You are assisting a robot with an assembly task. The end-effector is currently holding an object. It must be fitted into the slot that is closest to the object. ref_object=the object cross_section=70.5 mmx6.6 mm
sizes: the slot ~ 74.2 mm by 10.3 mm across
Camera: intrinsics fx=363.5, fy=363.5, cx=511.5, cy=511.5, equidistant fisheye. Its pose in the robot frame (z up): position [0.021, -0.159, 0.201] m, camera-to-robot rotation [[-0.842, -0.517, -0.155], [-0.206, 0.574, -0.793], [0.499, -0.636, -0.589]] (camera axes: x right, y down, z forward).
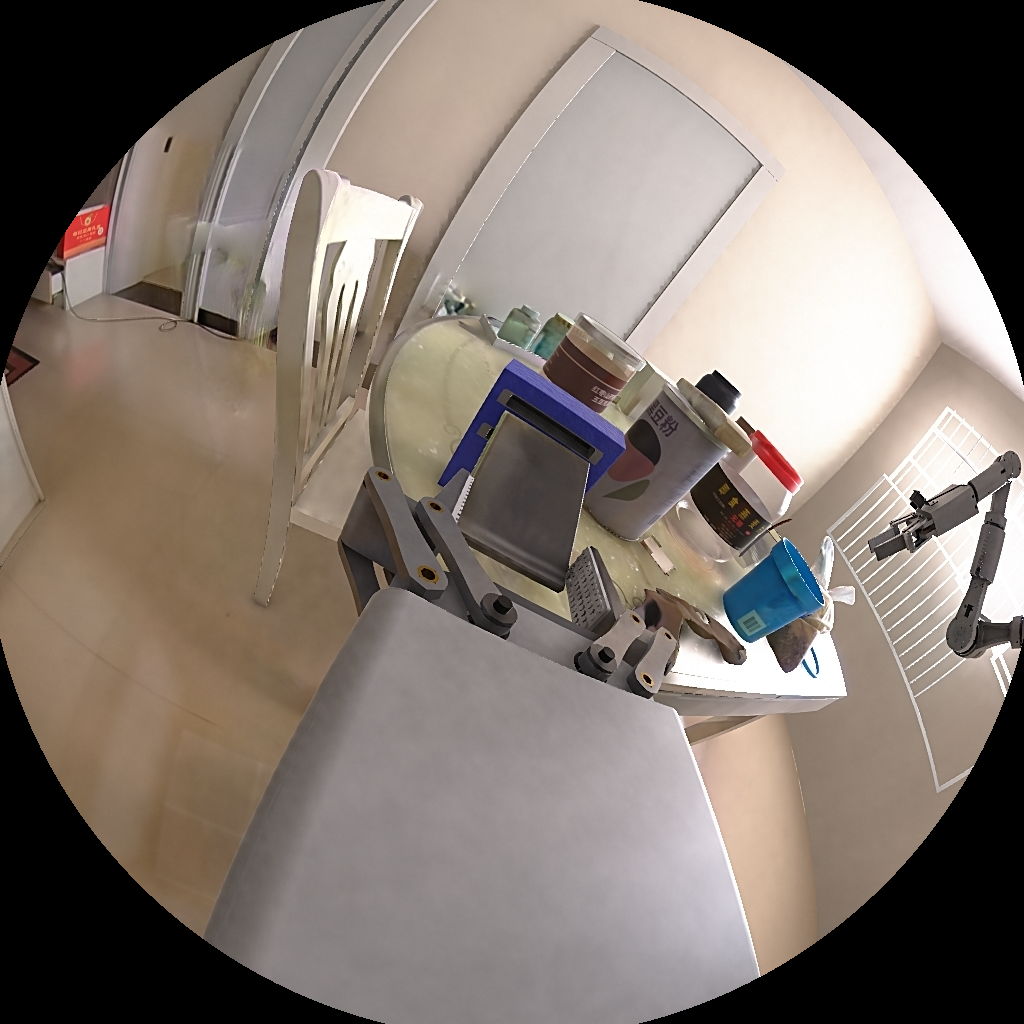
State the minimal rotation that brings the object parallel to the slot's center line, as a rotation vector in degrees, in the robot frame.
[13, 0, -3]

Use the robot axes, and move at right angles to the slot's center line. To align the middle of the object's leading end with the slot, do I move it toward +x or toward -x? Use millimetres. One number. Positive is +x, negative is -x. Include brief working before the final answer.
Move to the right ≈ 0.3 mm, along [-0.95, 0.00, 0.31]
Move further from the camera ≈ -2.4 mm, along [-0.31, 0.00, -0.95]
x: 0.3 × -0.95 + -2.4 × -0.31 = 0.5 mm
Final answer: 0.5

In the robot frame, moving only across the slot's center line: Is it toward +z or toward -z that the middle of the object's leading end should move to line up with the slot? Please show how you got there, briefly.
Move to the right ≈ 0.3 mm, along [-0.95, 0.00, 0.31]
Move further from the camera ≈ -2.4 mm, along [-0.31, 0.00, -0.95]
z: 0.3 × 0.31 + -2.4 × -0.95 = 2.4 mm
Final answer: +z

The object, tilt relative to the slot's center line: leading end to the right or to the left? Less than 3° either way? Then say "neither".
neither

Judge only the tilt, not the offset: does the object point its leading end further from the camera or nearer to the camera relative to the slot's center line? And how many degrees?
13° nearer
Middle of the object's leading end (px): [547, 439]
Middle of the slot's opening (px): [551, 426]
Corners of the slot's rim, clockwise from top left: [512, 393], [596, 449], [588, 459], [505, 404]
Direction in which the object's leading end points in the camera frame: [0.27, -0.73, 0.63]
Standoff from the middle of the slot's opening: 17.7 mm
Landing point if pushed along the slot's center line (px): [550, 429]
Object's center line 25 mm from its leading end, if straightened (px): [542, 455]
